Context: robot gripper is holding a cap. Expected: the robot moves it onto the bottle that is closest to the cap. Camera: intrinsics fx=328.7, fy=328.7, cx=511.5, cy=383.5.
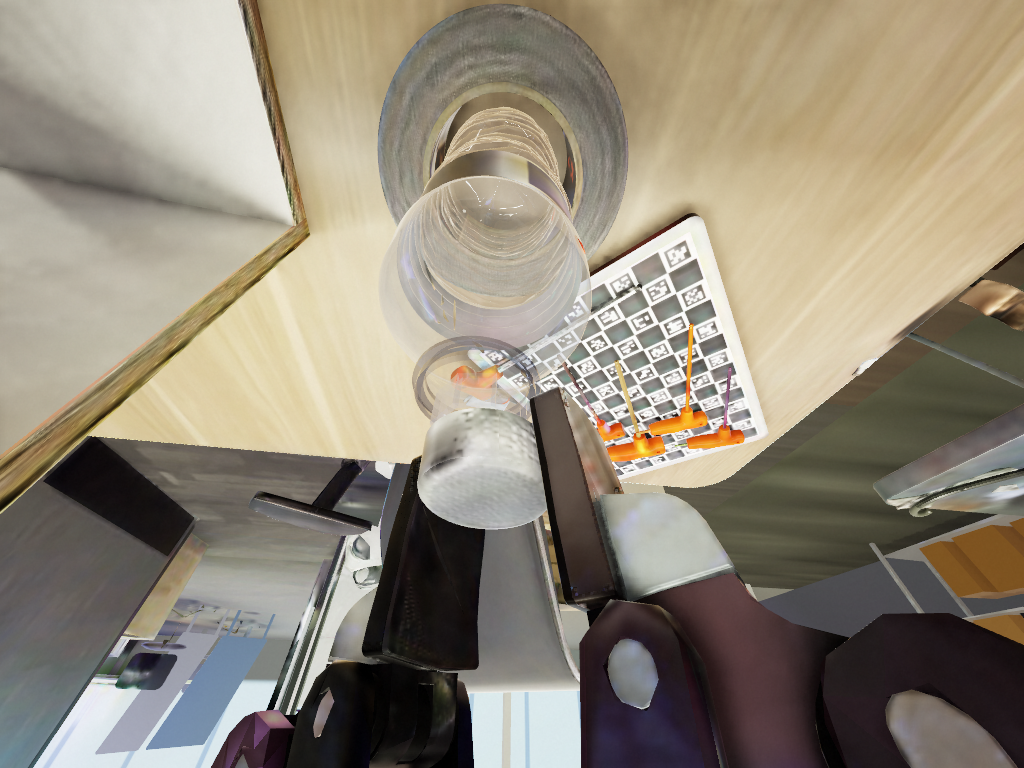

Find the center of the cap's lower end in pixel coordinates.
[486, 450]
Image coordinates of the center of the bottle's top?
[480, 433]
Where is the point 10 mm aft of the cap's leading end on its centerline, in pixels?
[483, 493]
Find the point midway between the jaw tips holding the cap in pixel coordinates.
[504, 444]
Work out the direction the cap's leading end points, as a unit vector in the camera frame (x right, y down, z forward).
[0.01, -0.66, 0.75]
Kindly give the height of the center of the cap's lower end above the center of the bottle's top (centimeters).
0.24 cm
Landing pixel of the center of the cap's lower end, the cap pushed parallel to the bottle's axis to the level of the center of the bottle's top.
[487, 441]
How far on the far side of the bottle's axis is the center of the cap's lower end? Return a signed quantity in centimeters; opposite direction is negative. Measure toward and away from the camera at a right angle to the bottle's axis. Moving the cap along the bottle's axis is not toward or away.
0.28
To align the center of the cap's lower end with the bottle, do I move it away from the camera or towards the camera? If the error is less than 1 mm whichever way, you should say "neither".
Towards
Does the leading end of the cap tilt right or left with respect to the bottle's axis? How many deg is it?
0°
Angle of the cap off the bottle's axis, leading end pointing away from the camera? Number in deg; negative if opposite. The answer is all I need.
4
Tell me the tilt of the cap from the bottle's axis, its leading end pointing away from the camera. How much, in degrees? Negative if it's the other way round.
4
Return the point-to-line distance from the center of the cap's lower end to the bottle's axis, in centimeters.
0.33 cm
